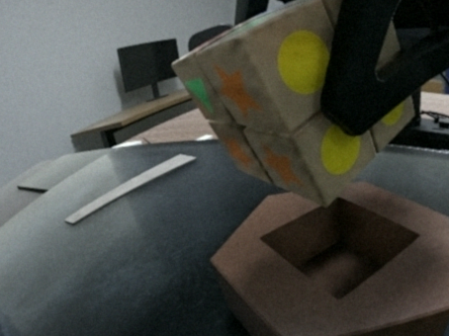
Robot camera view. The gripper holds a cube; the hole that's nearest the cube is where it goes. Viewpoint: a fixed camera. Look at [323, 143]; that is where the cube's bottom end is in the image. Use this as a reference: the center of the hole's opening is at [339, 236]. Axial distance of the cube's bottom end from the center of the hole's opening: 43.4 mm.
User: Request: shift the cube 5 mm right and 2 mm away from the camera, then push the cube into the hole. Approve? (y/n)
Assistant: No. Swing the cube's top 16 degrees right and 14 degrees away from the camera, pivoting on its leading end. Then make that move, and slide it straight in.
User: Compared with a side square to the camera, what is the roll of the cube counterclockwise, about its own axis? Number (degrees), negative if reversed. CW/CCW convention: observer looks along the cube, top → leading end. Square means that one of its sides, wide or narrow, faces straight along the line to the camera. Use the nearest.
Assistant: 35
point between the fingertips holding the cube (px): [278, 116]
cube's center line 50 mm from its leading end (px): [264, 14]
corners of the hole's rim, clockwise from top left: [257, 238], [339, 196], [421, 235], [338, 301]
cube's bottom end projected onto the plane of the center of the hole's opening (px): [328, 239]
